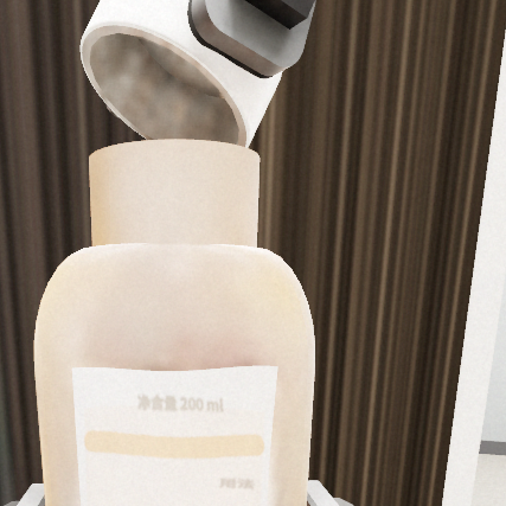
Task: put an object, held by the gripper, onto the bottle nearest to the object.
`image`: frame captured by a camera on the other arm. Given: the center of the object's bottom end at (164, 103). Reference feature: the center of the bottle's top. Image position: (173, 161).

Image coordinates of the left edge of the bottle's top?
(88, 162)
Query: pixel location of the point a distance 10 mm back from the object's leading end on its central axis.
(184, 62)
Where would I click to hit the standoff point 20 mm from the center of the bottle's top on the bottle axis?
(173, 55)
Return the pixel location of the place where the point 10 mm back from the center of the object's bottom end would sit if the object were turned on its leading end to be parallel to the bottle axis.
(164, 51)
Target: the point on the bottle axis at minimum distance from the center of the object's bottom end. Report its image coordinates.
(173, 95)
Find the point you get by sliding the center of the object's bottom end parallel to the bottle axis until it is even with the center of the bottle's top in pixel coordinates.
(165, 166)
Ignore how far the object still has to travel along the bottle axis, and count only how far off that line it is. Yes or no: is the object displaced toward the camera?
No
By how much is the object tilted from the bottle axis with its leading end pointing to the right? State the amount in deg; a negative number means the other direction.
-27
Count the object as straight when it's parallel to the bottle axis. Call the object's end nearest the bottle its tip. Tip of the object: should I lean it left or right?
Right.
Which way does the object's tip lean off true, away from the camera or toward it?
Toward
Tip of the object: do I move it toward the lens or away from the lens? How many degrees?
Away from the lens, 14°
